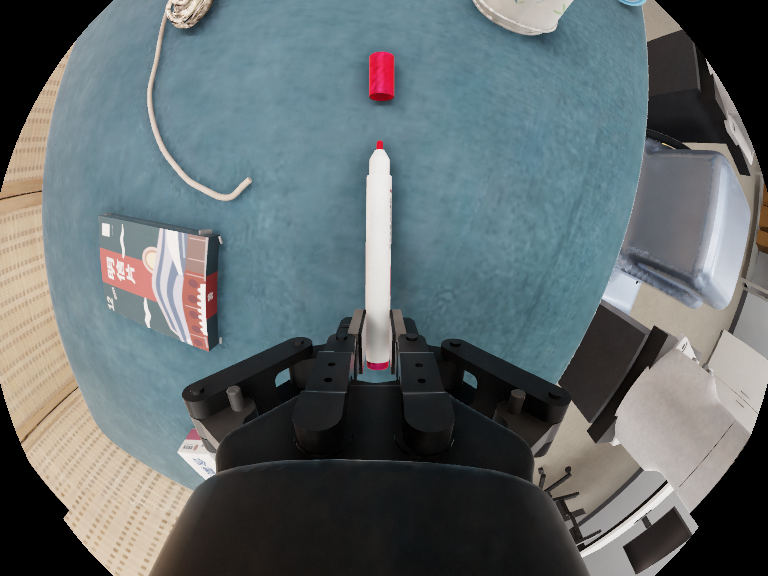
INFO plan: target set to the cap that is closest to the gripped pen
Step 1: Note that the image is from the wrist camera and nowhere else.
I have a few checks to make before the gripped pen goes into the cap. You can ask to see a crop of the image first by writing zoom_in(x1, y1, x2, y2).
zoom_in(320, 80, 440, 200)
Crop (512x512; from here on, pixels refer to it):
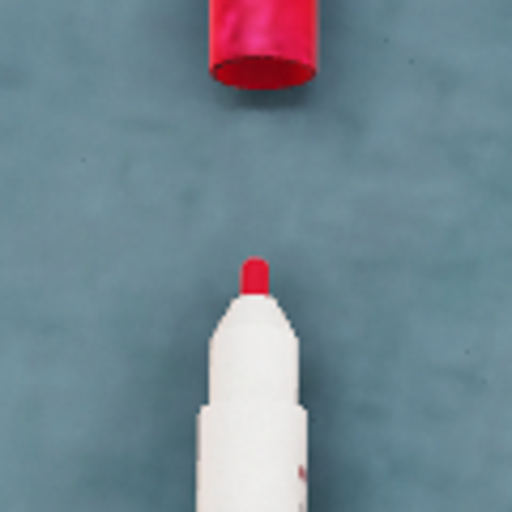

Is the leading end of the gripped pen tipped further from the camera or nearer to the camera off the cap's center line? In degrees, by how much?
further, 16°

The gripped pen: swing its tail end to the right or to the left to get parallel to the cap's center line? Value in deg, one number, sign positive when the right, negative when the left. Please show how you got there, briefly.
Leading end at [255, 260]
30 mm back along its center line: [252, 454]
If it were straight, that would be at [255, 462]
The difference has a component of 2.4 px to the left
At about 7.18 px/mm, that's 2.4 / 7.18 = 0.3 mm
Its tail end leans asin(0.3 / 30) = 1° that way, so its leading end points to the right
Answer: 1

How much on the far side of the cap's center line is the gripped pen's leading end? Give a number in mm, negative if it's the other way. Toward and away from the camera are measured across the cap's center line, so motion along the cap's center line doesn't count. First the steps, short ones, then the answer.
Leading end at [255, 260], cap at [262, 74]
Gap along the axis ≈ 30.1 mm
Pushed straight in, it lands at [256, 69]
Its miss has a component of 4.7 px nearer to the camera
Scale that way ≈ 2.21 px/mm
Offset = 4.7 / 2.21 = 2.1 mm
Answer: -2.1
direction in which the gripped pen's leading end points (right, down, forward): [0.01, -1.00, -0.07]
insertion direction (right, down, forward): [0.00, -0.94, -0.34]
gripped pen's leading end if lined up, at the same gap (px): [262, 262]
